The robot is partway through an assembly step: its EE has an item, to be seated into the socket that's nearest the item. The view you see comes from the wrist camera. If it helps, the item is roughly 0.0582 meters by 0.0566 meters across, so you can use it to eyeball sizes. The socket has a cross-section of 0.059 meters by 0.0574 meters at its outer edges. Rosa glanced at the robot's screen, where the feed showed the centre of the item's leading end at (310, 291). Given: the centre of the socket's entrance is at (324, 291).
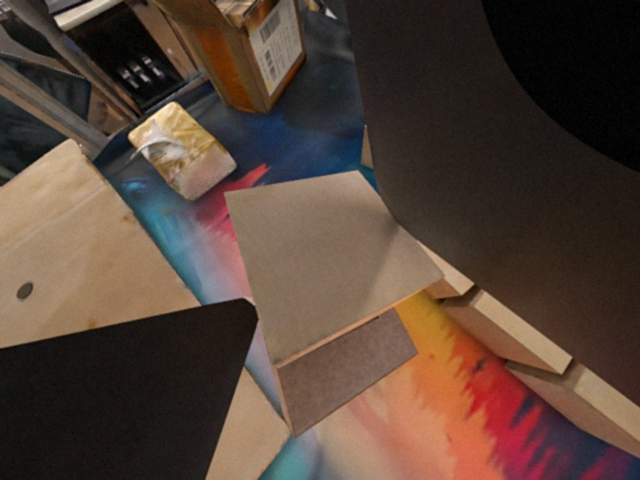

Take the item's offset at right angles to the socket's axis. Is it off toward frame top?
No
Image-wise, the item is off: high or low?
Low
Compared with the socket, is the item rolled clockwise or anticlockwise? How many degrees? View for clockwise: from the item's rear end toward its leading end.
anticlockwise, 1°
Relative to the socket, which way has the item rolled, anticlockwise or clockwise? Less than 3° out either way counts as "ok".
ok
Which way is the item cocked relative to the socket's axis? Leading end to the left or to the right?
right
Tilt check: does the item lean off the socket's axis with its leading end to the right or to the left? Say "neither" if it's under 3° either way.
right
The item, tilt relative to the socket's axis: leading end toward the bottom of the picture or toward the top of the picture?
down
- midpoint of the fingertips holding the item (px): (311, 261)
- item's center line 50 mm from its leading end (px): (325, 247)
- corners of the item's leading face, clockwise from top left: (247, 266), (331, 241), (374, 317), (277, 368)
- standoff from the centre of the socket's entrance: 10.1 mm
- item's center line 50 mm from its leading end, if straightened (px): (341, 255)
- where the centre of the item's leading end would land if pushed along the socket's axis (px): (306, 295)
